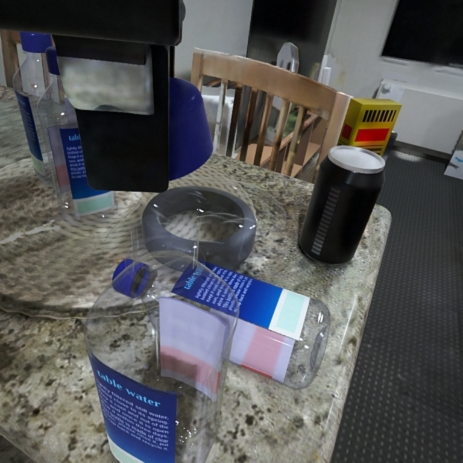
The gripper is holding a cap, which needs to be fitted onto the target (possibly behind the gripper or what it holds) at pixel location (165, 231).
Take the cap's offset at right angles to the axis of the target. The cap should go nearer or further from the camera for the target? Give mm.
Further, 1.5 mm.
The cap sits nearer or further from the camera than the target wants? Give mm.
Nearer, 1.5 mm.
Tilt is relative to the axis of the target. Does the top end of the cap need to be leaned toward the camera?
No
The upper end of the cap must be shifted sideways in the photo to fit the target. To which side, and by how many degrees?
Right, 15°
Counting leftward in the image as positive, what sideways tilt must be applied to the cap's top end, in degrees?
-15°
